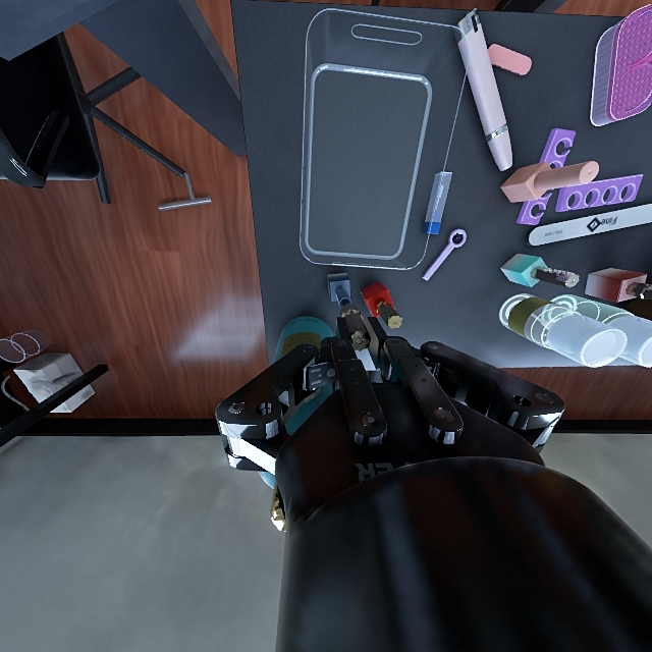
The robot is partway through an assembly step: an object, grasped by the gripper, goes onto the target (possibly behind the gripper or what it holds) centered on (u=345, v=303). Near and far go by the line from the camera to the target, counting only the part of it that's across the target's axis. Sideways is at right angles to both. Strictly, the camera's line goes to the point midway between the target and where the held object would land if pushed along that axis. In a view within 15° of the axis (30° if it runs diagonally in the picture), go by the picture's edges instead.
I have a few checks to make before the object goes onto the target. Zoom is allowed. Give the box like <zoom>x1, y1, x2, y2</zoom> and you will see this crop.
<zoom>290, 270, 400, 380</zoom>
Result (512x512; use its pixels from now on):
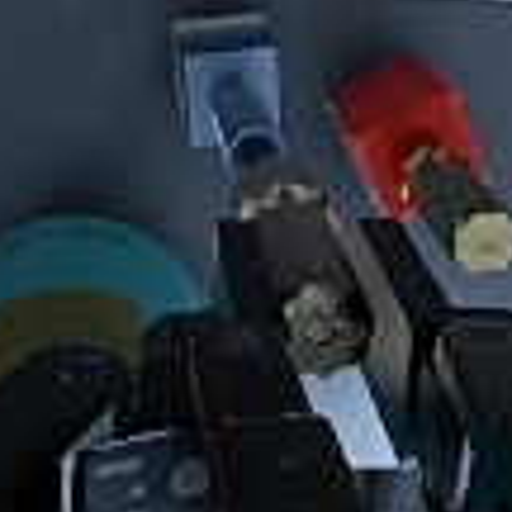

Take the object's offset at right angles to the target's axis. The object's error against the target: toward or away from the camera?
Toward

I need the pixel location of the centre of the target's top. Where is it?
(255, 156)

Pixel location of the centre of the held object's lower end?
(272, 196)

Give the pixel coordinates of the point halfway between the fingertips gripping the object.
(303, 276)

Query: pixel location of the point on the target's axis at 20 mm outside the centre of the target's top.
(267, 187)

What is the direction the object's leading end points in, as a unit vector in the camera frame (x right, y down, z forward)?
[-0.05, -0.42, 0.90]

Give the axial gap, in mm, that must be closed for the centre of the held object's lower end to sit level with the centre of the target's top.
Hard to tell from this far: roughly 31 to 56 mm. A closer look would help.

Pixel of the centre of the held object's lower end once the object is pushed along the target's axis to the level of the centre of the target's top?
(251, 141)
